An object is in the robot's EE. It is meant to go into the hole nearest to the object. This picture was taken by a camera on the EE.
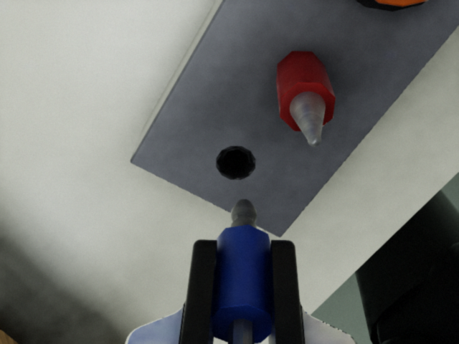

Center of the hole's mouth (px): (235, 163)
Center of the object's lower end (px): (244, 204)
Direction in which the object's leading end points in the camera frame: [0.04, -0.61, 0.79]
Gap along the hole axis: 35.0 mm
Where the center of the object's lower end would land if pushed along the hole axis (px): (245, 150)
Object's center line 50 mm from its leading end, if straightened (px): (241, 326)
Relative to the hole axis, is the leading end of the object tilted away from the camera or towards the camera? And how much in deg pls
Towards, 6 degrees
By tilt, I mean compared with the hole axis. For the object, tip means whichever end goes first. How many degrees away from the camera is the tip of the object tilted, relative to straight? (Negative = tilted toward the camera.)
-6°
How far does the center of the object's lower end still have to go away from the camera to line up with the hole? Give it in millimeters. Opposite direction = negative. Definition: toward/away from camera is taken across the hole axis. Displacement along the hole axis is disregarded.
5.8
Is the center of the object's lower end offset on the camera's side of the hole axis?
Yes
